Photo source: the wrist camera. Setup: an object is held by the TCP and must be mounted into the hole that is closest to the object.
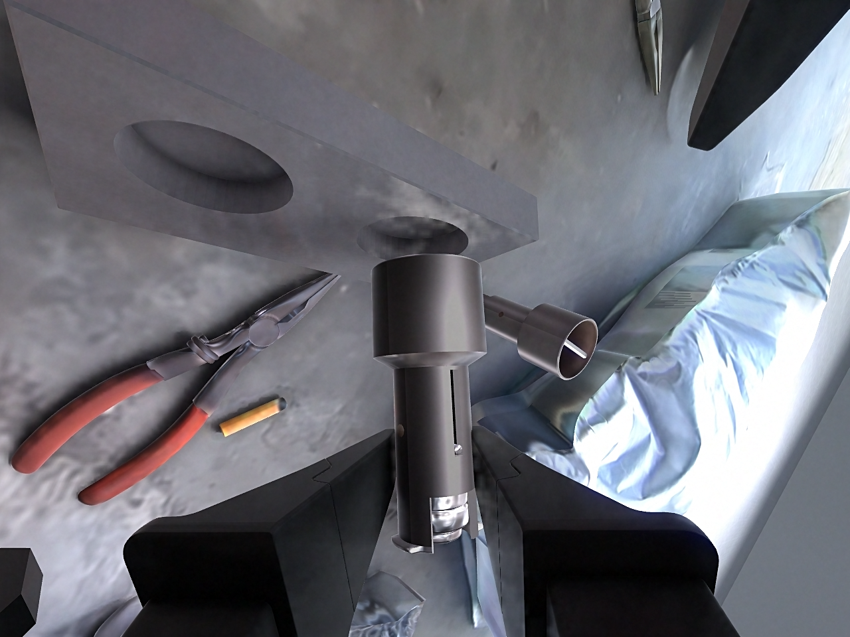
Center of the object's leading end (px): (425, 270)
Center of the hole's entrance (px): (412, 243)
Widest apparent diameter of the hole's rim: 112 px
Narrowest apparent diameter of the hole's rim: 47 px
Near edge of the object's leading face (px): (427, 253)
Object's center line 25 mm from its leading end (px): (429, 340)
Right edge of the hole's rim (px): (468, 244)
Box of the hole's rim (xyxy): [356, 216, 468, 263]
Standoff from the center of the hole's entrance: 10.5 mm
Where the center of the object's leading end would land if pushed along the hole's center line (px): (426, 243)
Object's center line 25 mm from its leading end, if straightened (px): (424, 339)
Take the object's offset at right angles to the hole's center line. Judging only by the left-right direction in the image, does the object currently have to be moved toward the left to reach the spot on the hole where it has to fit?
Yes
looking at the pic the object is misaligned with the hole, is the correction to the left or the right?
to the left
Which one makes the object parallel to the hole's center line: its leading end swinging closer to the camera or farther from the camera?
Farther
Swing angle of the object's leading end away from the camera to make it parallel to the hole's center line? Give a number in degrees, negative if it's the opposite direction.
4
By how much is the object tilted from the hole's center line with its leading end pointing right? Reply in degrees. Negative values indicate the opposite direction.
-4
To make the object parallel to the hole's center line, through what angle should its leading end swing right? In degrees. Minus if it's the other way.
4
